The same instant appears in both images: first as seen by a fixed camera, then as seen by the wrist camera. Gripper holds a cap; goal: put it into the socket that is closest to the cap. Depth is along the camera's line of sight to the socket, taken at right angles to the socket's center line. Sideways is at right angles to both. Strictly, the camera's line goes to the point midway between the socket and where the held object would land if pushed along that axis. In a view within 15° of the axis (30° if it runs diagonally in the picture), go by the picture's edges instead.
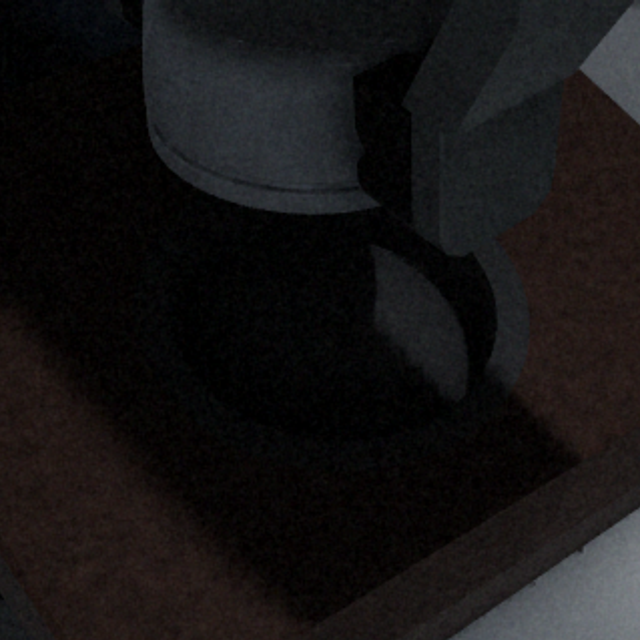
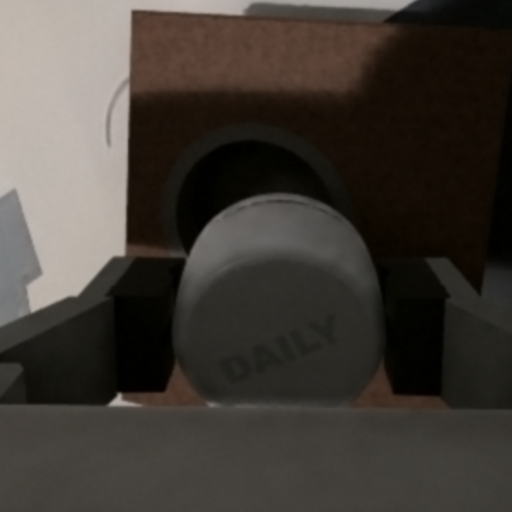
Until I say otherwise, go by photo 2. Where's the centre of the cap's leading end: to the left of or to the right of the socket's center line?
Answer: right

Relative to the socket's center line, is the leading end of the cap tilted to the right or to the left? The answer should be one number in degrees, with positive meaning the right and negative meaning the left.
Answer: -12

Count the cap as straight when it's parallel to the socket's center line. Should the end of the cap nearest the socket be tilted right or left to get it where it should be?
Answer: right
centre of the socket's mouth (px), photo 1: (335, 303)
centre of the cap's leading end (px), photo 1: (307, 126)
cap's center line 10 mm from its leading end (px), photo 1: (307, 53)
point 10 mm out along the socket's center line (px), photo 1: (340, 255)
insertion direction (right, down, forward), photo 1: [-0.13, 0.53, 0.84]
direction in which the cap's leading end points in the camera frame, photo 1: [-0.07, 0.69, 0.72]
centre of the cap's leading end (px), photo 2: (279, 278)
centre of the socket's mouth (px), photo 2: (253, 222)
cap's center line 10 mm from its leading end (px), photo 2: (279, 310)
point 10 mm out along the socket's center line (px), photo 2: (243, 237)
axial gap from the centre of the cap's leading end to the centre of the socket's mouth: 21.8 mm
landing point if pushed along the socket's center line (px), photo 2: (295, 236)
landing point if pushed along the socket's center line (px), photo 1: (300, 242)
